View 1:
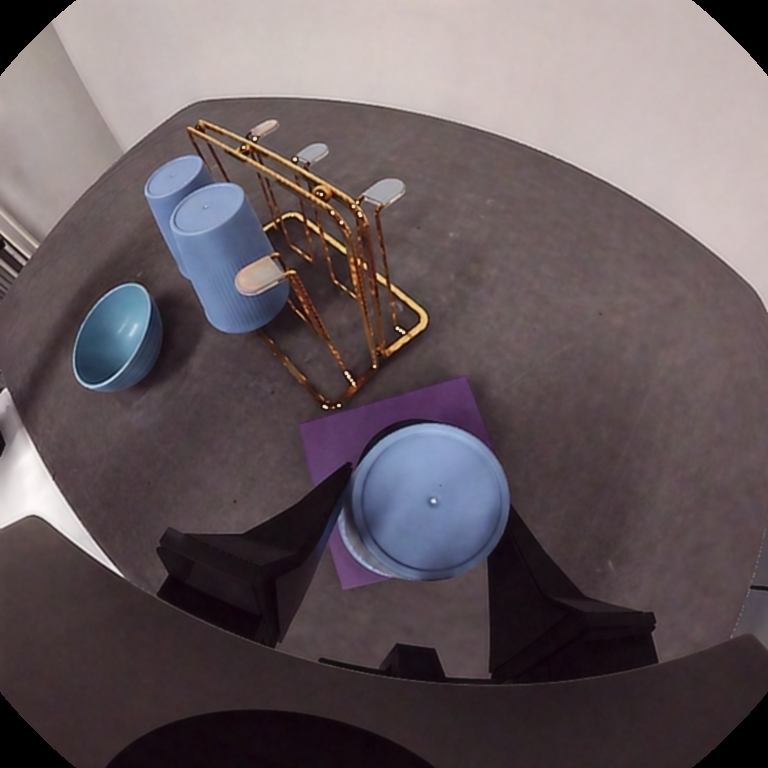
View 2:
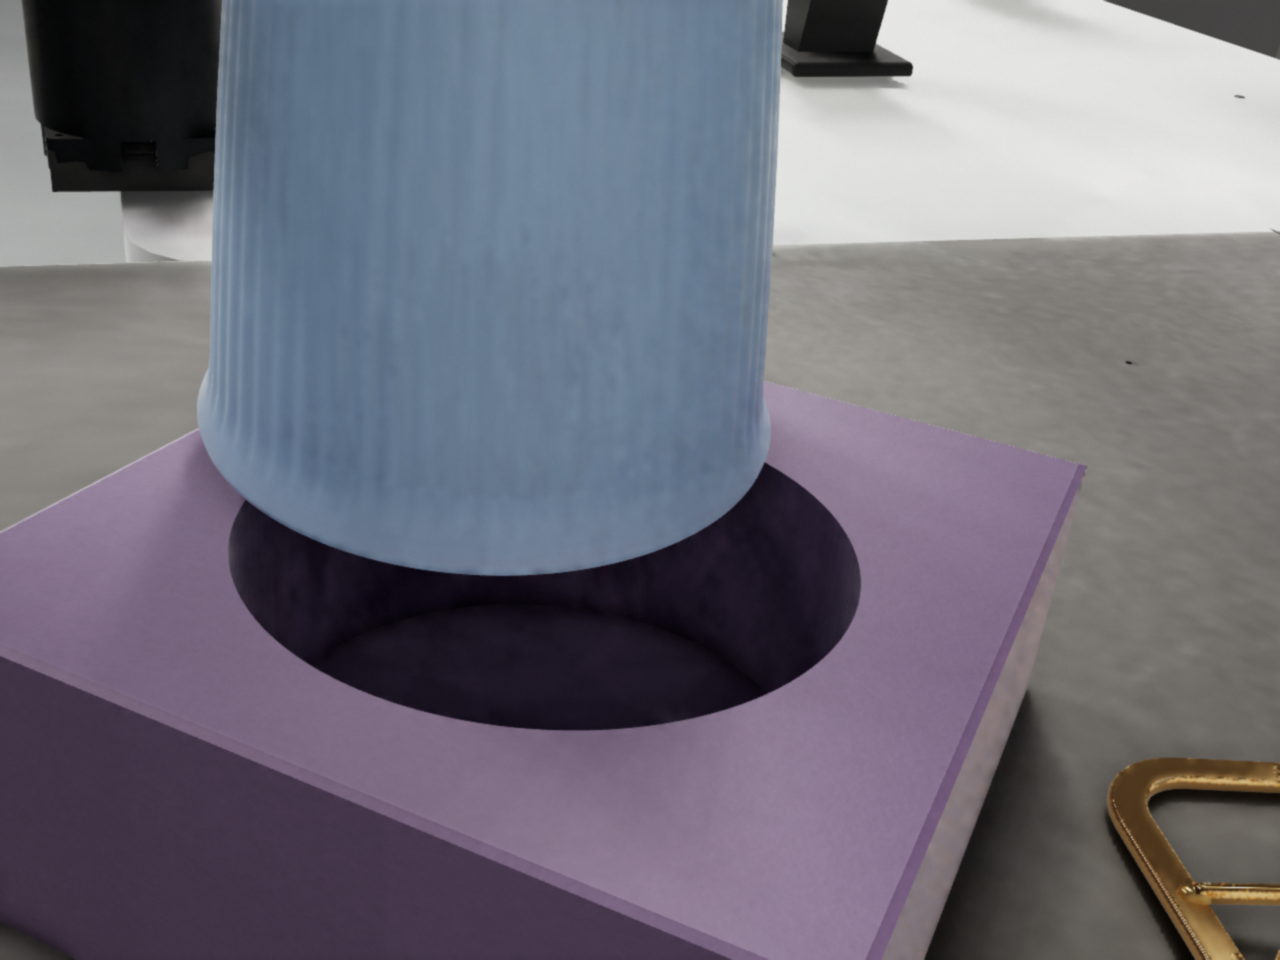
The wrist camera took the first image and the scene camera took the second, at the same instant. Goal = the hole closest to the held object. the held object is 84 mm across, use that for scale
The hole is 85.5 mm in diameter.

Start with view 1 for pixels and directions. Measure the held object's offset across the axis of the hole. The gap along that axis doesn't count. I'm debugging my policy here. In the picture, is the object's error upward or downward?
Downward

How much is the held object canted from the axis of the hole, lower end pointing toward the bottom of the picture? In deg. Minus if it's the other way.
5

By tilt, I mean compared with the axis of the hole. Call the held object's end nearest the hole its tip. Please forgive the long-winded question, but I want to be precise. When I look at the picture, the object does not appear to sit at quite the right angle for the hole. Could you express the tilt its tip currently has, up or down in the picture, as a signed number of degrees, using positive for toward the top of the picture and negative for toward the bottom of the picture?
-5°

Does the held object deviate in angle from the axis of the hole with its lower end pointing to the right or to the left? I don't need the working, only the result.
left

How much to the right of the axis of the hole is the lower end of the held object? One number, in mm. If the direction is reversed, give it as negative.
-10.6

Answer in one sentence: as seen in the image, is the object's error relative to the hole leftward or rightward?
Its error is leftward.

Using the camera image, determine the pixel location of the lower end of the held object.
(402, 514)

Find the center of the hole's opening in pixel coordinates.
(418, 479)

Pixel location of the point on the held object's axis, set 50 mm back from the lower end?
(412, 510)

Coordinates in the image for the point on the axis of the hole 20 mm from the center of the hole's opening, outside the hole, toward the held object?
(420, 477)

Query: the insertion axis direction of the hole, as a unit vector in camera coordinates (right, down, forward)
[0.04, 0.34, 0.94]

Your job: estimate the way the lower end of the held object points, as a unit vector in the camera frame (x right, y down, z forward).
[-0.04, 0.41, 0.91]

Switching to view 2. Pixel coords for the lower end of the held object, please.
(490, 405)

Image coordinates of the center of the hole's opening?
(551, 536)

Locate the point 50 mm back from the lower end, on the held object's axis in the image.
(505, 76)

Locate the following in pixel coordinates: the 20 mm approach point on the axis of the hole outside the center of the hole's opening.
(560, 404)

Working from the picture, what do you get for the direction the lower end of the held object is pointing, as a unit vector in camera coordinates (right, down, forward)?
[-0.10, 0.83, 0.56]

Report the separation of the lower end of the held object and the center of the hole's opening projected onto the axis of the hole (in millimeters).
8.1 mm

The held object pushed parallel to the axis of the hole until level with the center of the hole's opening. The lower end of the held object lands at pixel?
(488, 453)

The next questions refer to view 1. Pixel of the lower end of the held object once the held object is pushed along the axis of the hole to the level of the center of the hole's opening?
(402, 513)
